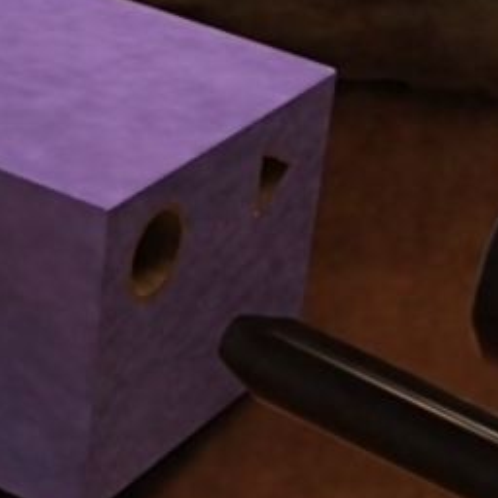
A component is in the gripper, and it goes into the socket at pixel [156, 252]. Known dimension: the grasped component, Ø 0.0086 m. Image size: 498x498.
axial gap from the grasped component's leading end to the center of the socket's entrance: 14.6 mm
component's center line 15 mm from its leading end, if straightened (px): [365, 390]

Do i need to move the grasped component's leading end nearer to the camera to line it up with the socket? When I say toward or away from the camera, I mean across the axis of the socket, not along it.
no

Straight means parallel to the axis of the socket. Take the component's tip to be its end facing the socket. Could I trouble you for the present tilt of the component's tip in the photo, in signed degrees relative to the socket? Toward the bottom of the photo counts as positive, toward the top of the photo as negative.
-4°

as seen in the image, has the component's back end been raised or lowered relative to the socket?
it's been lowered.
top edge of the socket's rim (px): [173, 209]

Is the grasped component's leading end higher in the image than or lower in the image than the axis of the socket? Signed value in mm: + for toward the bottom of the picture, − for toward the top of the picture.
+5.3
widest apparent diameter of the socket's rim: 92 px
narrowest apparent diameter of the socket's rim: 40 px

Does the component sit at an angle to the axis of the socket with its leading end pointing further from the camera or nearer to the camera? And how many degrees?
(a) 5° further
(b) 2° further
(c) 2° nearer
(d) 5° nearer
c
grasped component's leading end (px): [232, 338]
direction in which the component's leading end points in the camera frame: [-0.84, -0.42, 0.34]
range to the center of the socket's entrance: 21.2 cm
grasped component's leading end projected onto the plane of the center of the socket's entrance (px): [109, 289]
